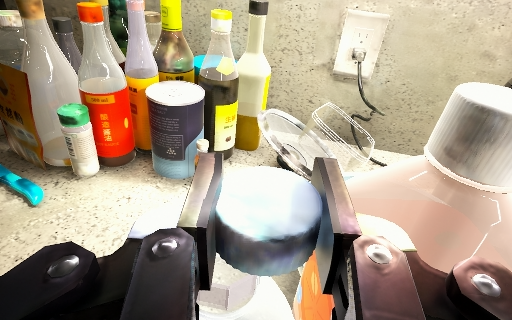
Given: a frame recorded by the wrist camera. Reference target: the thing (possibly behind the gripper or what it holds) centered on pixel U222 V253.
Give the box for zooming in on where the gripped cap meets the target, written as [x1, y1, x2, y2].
[140, 80, 380, 320]
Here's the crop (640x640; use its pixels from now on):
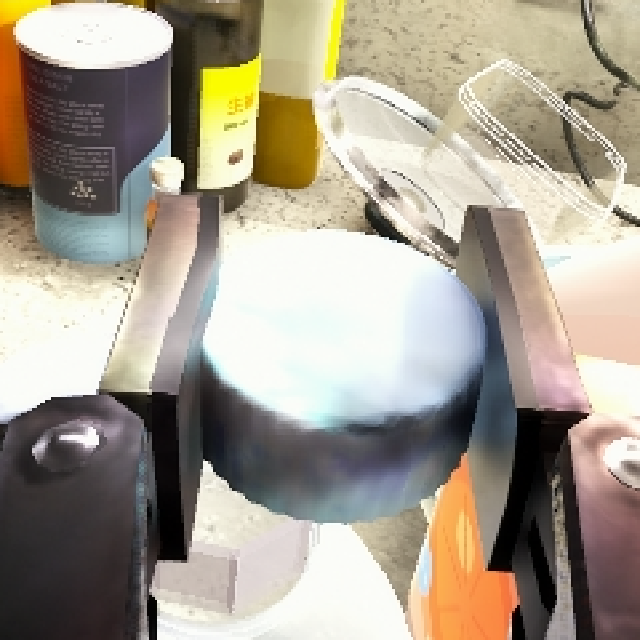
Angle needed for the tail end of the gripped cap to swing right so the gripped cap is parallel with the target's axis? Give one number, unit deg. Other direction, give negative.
3
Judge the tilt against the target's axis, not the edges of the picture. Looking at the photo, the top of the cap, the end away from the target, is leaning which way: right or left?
left
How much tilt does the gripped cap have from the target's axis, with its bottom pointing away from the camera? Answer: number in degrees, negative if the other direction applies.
0
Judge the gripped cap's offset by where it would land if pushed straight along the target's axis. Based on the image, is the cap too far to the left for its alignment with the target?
No
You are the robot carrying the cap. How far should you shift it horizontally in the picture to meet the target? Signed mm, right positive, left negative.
-12.3 mm
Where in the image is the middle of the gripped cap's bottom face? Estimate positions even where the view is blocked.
[330, 406]
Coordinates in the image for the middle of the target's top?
[220, 463]
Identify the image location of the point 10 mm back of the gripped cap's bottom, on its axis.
[335, 342]
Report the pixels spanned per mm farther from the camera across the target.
6.5
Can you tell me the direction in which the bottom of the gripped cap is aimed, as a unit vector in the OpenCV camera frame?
[-0.05, 0.83, 0.56]
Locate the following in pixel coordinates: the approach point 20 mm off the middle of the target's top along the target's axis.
[228, 345]
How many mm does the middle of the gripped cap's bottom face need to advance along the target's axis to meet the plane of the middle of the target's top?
12.8 mm
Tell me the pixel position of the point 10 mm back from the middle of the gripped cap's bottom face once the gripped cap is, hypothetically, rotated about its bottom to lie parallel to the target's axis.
[340, 342]
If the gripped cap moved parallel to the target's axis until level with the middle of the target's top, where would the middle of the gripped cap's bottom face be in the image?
[318, 477]
